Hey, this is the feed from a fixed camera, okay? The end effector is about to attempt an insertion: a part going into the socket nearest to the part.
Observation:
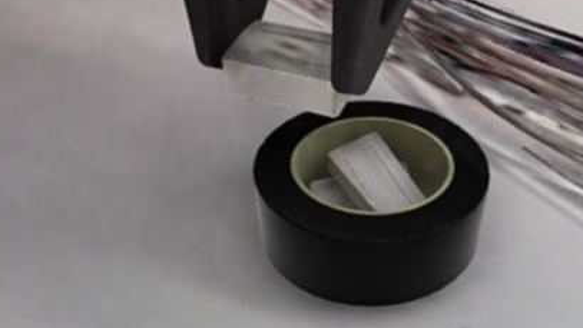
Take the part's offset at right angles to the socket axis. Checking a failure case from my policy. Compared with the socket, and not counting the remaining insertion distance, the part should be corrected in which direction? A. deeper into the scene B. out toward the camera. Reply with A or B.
B

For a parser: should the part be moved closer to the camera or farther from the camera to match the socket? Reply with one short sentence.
It should be moved closer to the camera.

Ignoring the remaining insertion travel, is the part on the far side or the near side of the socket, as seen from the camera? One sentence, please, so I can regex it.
It is on the far side.

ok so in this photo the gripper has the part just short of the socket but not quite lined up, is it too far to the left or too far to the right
too far to the left

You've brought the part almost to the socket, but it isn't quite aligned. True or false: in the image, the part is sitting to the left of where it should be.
True
